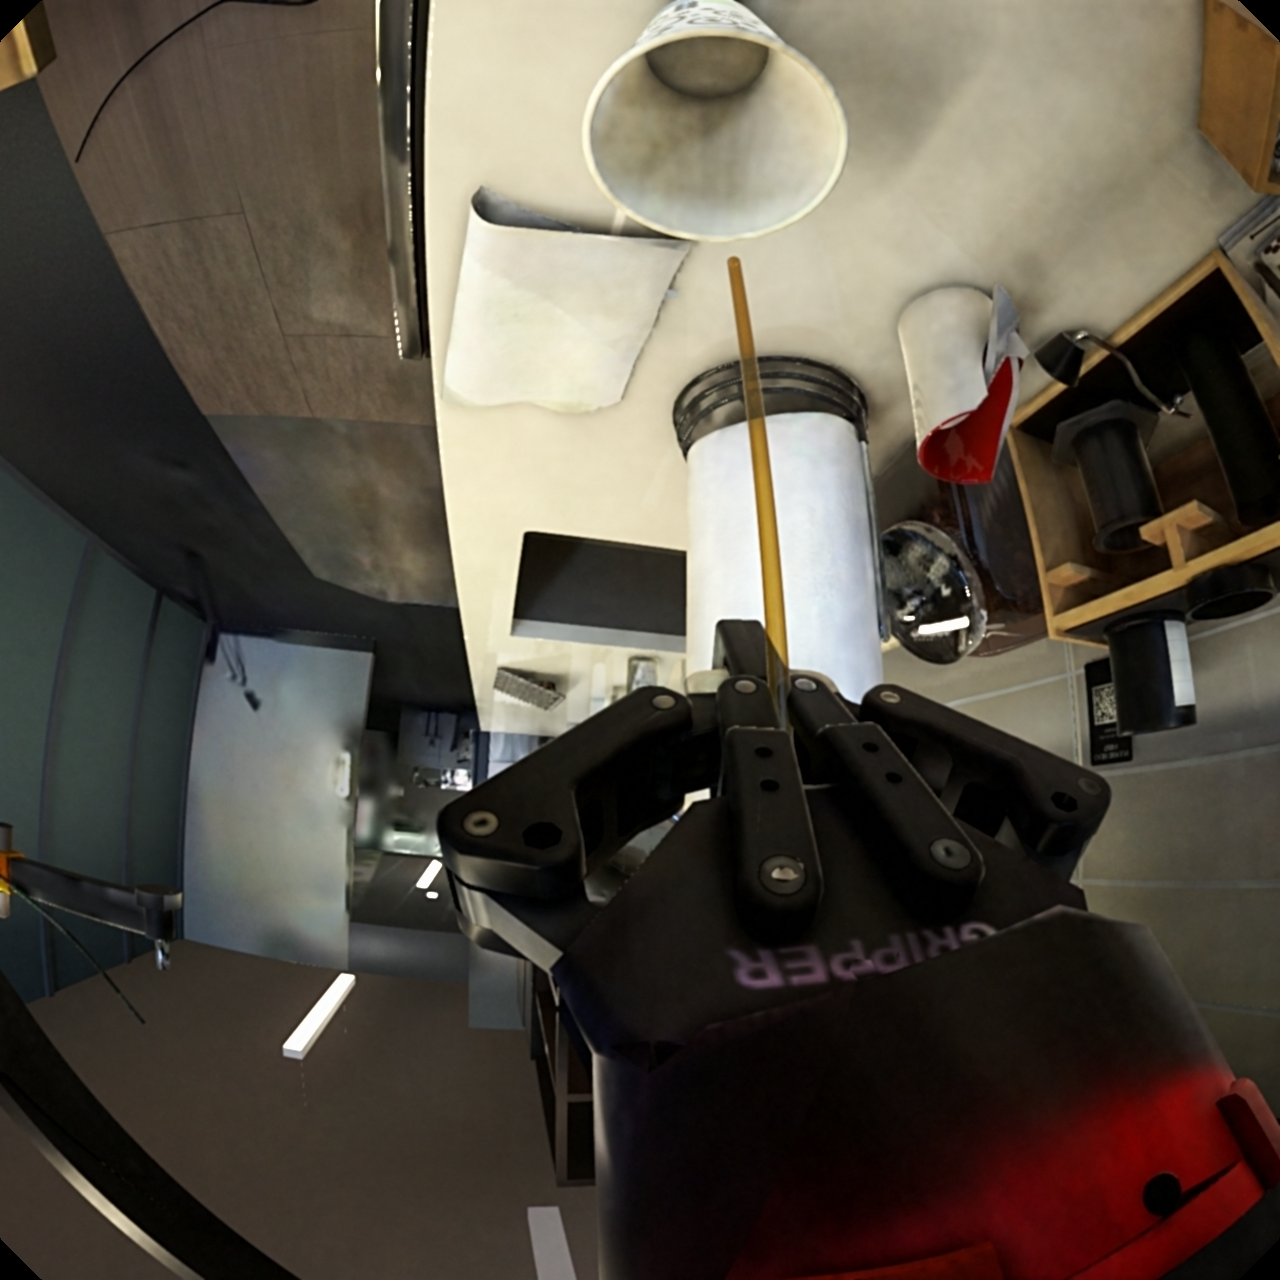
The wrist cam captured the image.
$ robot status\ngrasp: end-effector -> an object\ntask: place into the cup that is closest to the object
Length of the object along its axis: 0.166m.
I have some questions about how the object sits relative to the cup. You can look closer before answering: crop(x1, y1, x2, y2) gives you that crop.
crop(390, 0, 970, 580)
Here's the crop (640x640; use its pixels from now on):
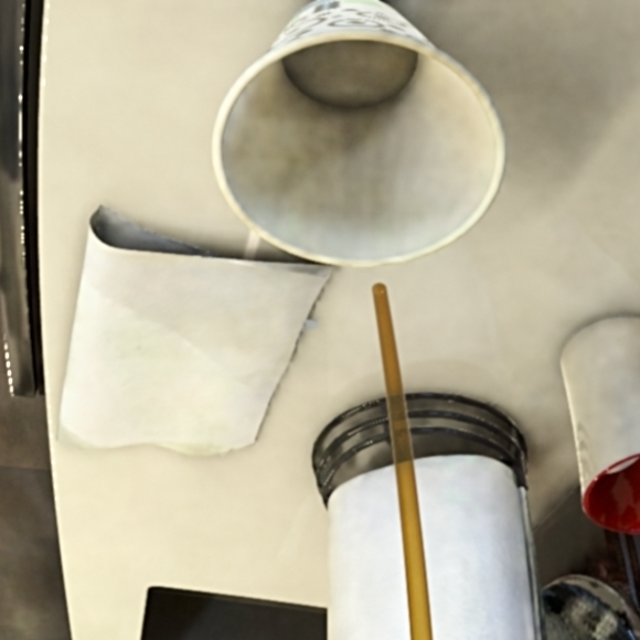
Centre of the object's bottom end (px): [379, 287]
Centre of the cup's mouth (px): [361, 160]
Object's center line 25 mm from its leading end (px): [386, 334]
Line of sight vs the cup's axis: 28.1 degrees
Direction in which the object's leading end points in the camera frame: [0.01, -0.94, 0.34]
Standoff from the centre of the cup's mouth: 24 mm
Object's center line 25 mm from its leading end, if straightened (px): [383, 339]
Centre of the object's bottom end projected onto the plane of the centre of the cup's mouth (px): [374, 244]
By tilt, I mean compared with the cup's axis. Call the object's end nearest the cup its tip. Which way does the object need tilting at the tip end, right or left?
Right
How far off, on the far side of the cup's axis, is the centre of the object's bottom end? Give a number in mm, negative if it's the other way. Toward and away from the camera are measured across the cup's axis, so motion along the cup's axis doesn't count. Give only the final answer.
34
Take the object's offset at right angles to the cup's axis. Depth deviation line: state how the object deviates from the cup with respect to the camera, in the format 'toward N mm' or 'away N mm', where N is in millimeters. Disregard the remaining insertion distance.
away 34 mm
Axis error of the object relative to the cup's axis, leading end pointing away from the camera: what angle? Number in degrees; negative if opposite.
4.3
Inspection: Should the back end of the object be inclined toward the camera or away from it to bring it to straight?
The back end should be inclined 4.3° away from the camera.
